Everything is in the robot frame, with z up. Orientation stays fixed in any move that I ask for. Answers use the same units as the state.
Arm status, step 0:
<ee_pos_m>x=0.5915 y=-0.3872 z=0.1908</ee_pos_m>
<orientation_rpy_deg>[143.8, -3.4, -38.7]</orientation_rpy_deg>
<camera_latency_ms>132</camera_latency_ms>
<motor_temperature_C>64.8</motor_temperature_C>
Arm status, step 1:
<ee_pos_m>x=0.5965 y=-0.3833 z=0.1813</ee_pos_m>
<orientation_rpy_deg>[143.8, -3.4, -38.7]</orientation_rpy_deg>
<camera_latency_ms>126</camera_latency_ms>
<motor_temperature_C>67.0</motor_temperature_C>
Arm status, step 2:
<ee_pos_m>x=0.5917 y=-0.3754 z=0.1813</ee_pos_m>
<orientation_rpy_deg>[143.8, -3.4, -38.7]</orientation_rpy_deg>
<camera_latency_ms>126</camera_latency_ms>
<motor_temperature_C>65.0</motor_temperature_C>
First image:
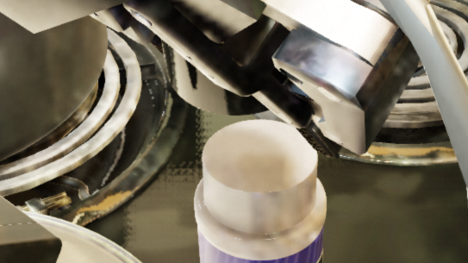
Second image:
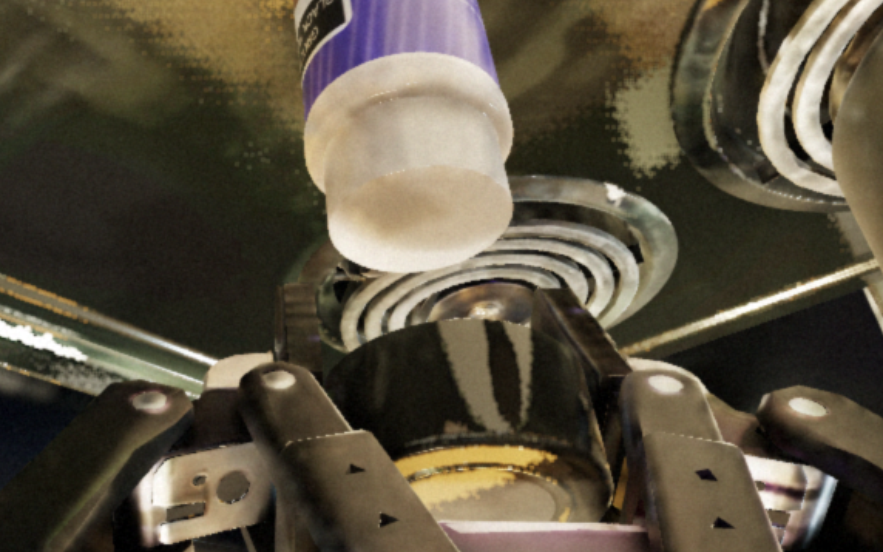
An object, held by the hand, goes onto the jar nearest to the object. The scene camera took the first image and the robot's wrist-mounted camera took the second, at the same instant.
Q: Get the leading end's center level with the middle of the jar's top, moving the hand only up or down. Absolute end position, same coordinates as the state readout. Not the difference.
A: x=0.5917 y=-0.3754 z=0.1372
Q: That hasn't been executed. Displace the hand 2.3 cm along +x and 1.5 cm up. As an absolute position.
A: x=0.6147 y=-0.3754 z=0.1963
